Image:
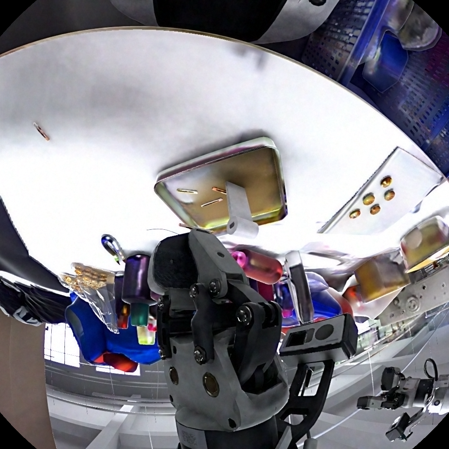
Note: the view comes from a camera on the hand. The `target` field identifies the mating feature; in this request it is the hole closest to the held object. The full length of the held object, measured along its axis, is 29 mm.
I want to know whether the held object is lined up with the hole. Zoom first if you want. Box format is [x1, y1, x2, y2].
[160, 180, 260, 280]
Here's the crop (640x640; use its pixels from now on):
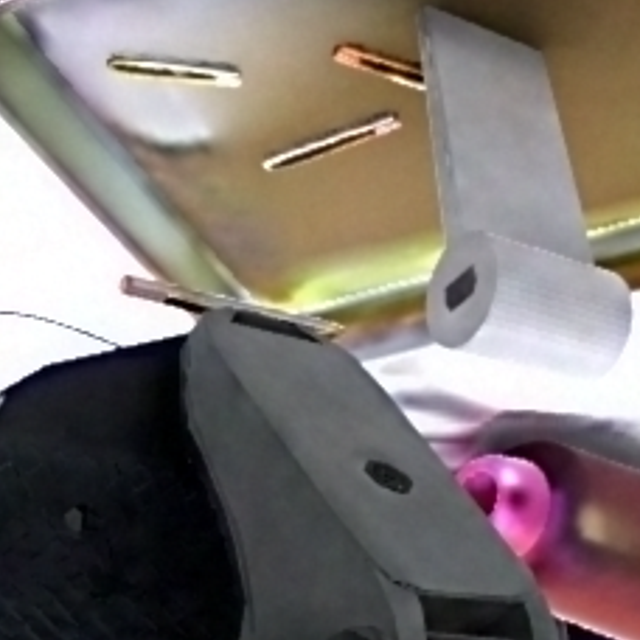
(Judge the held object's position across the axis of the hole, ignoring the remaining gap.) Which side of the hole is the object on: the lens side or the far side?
the lens side
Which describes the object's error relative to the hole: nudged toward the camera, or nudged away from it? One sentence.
It's nudged toward the camera.
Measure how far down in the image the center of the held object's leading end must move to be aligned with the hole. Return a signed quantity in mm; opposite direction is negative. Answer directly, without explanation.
-9.2
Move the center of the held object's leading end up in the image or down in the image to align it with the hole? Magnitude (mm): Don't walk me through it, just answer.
9.2 mm up
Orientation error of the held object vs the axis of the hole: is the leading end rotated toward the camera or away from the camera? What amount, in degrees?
7 degrees away
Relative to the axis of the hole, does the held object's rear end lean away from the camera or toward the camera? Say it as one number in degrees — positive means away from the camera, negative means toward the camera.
-7
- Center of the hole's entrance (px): (460, 289)
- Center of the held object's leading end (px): (341, 335)
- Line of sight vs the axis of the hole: 57 degrees
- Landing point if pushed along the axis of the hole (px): (468, 366)
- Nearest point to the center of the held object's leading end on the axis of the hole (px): (337, 254)
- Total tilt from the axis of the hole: 7 degrees
